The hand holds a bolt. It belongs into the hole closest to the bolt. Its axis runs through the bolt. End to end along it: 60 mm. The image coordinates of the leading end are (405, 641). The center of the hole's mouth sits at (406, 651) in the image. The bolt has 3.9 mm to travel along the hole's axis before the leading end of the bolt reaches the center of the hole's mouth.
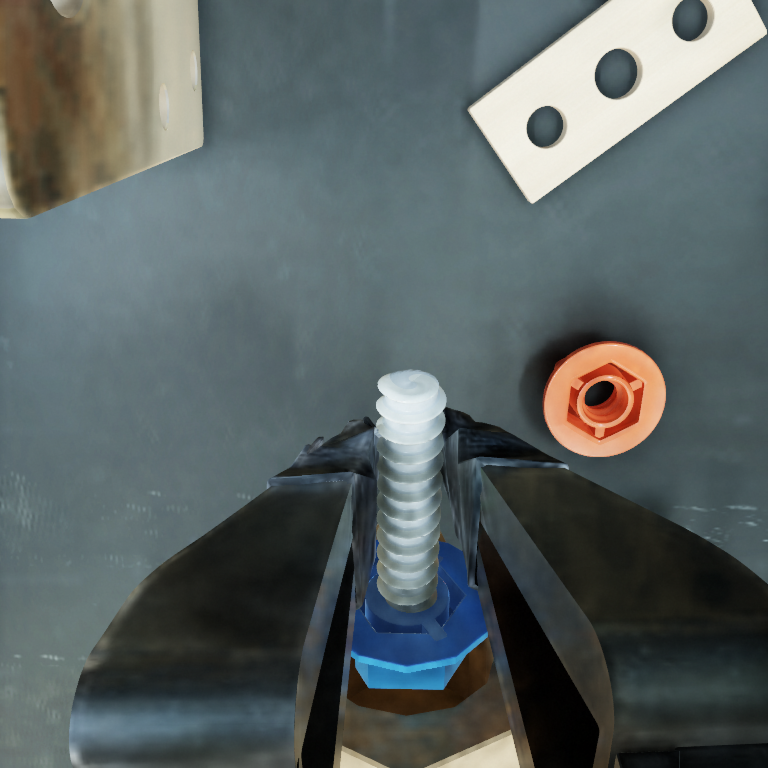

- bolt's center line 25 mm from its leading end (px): (408, 546)
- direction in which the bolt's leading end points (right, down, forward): [0.00, 0.86, 0.51]
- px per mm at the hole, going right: 4.9
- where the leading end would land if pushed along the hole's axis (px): (406, 657)
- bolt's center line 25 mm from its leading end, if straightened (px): (405, 531)

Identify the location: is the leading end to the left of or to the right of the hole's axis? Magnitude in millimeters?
0.2 mm left

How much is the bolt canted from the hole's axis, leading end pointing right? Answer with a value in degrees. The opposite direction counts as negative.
-1

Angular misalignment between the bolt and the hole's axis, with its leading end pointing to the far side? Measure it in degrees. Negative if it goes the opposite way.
10

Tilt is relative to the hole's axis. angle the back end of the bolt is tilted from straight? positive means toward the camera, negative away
+10°

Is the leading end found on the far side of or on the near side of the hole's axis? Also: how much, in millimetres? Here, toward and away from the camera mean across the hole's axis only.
1.6 mm to the near side
